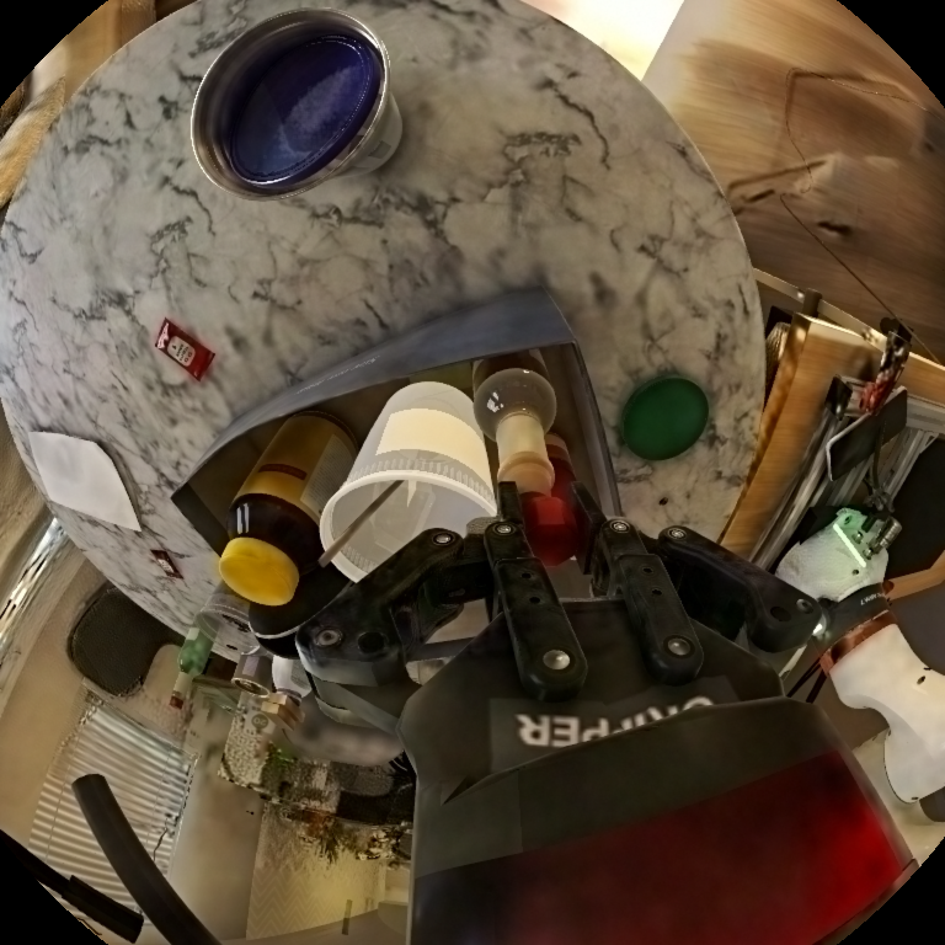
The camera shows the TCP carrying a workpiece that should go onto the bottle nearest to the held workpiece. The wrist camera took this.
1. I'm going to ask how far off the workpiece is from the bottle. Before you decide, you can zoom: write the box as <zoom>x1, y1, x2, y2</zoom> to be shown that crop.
<zoom>470, 440, 610, 580</zoom>
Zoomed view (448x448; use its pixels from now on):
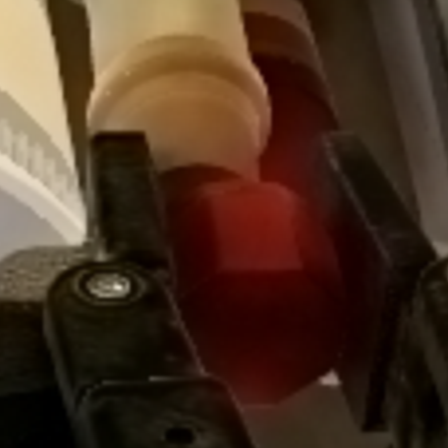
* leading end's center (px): (232, 254)
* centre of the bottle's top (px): (193, 215)
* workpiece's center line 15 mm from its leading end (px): (248, 344)
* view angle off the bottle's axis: 43 degrees
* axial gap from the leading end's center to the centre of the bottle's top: 12.5 mm
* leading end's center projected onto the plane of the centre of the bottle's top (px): (220, 185)
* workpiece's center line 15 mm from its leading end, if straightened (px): (247, 346)
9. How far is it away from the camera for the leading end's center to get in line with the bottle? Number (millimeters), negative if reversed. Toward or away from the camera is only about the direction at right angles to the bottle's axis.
4.4
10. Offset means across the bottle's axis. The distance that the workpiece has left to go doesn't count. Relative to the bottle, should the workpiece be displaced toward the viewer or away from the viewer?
Away from the viewer
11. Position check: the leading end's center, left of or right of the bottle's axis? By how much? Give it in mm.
right, 4.1 mm
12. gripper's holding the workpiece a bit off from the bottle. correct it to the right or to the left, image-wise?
to the left
